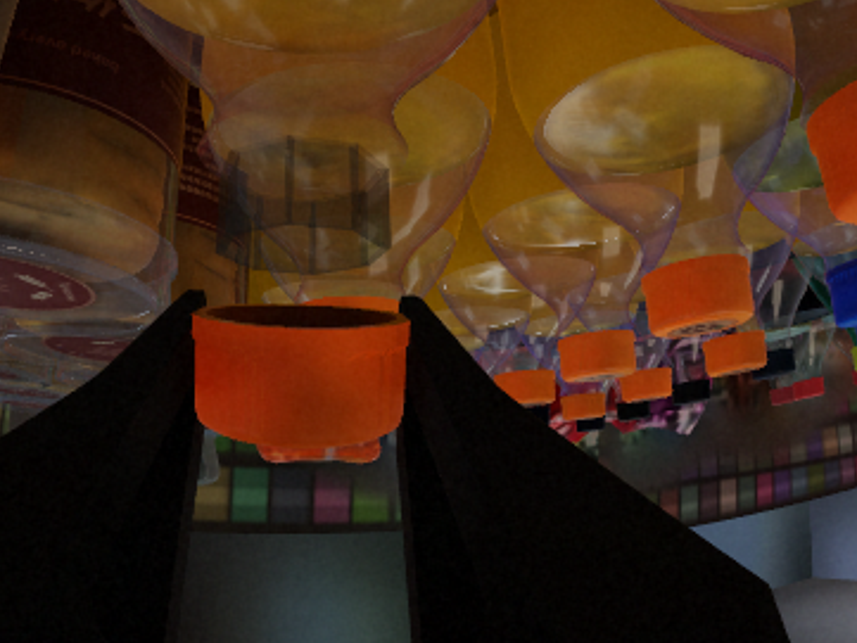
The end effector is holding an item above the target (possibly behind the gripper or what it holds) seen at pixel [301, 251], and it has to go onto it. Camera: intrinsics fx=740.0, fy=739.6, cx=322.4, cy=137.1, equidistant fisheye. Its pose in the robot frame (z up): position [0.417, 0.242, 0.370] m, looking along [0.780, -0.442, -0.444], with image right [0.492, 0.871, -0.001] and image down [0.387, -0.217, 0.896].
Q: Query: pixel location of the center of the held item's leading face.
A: (301, 314)
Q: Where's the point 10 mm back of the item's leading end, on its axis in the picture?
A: (299, 382)
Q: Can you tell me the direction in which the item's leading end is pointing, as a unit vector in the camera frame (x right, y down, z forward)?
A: [0.03, -0.99, 0.13]
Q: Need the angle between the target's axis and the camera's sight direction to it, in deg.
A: 72
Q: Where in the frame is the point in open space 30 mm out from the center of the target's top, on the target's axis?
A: (300, 455)
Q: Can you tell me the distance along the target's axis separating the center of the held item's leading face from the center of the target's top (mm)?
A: 9.6
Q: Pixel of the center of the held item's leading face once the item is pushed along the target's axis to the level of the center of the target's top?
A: (302, 251)
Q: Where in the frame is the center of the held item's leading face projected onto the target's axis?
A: (301, 314)
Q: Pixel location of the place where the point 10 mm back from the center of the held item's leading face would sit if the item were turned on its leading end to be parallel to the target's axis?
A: (300, 383)
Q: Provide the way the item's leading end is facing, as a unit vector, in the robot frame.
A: [-0.27, 0.18, -0.95]
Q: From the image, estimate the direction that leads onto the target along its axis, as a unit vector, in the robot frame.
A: [0.00, 0.00, -1.00]
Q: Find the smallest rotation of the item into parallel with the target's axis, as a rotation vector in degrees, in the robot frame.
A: [-11, -16, 0]
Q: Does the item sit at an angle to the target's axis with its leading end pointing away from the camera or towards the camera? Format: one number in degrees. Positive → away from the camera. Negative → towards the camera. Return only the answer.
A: -19
